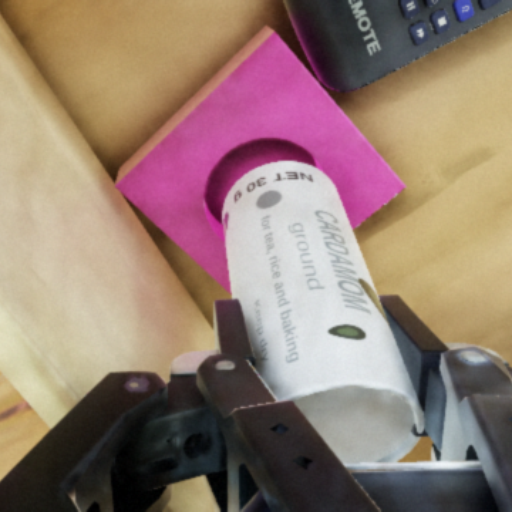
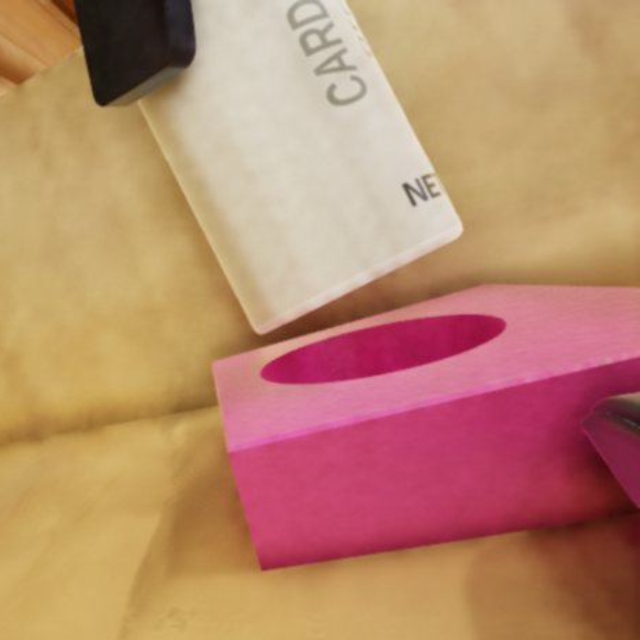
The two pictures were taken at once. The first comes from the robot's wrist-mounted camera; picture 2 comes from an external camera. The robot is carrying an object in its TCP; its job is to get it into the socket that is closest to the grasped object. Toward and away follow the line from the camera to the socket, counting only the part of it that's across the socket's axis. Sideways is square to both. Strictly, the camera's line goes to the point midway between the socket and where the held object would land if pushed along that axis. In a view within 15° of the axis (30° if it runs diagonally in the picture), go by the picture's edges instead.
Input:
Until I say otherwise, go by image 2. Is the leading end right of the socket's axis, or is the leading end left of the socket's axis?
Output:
left

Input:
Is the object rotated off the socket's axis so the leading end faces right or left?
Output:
right

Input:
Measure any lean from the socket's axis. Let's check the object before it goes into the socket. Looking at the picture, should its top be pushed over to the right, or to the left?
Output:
Right

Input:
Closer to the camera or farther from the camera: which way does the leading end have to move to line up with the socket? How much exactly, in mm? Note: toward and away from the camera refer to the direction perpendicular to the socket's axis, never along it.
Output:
3.2 mm farther

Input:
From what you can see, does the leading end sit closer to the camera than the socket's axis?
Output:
yes

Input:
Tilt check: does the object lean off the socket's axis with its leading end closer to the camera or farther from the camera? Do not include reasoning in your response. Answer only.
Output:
closer
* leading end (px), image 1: (279, 209)
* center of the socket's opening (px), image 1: (265, 198)
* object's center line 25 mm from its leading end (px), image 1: (291, 256)
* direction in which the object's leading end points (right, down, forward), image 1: [-0.03, -0.64, 0.76]
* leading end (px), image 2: (351, 290)
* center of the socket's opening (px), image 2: (368, 347)
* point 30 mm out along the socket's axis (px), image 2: (337, 204)
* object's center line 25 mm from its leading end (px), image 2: (294, 180)
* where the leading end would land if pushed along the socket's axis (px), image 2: (364, 352)
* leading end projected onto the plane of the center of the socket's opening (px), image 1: (274, 196)
